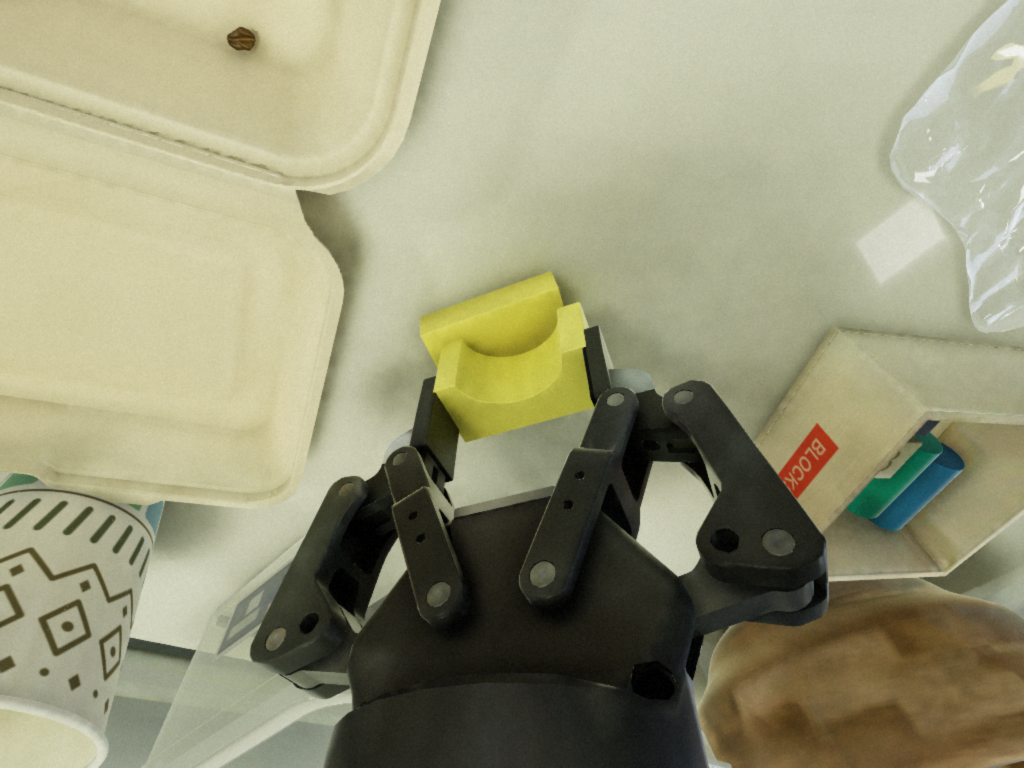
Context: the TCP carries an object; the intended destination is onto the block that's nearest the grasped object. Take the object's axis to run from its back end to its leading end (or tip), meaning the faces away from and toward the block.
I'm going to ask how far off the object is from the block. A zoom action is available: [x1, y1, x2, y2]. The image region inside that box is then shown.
[370, 160, 700, 490]
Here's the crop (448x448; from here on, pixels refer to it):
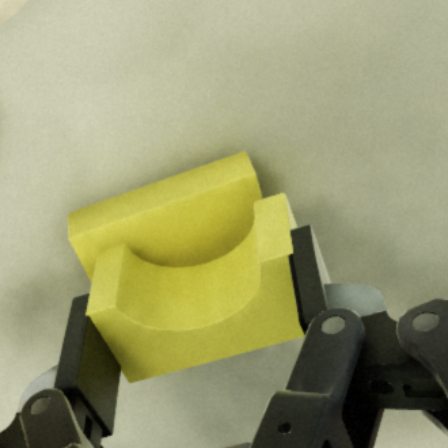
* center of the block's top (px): x=175, y=243
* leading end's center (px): x=205, y=260
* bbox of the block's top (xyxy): [66, 171, 277, 307]
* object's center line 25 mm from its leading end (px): x=205, y=313
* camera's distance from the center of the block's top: 22.4 cm
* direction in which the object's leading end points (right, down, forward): [0.02, -0.64, 0.77]
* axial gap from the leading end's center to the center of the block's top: 7 mm
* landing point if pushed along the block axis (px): x=201, y=246
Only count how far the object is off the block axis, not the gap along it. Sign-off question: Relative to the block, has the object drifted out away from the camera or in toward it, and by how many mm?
Out away from the camera, 4 mm
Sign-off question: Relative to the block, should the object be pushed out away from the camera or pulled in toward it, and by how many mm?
In toward the camera, 4 mm
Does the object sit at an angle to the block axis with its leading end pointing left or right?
right
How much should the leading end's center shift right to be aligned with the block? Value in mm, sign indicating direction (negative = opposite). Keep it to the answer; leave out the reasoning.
-7
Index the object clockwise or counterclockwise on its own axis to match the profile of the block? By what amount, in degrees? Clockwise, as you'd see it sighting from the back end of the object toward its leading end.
clockwise, 5°
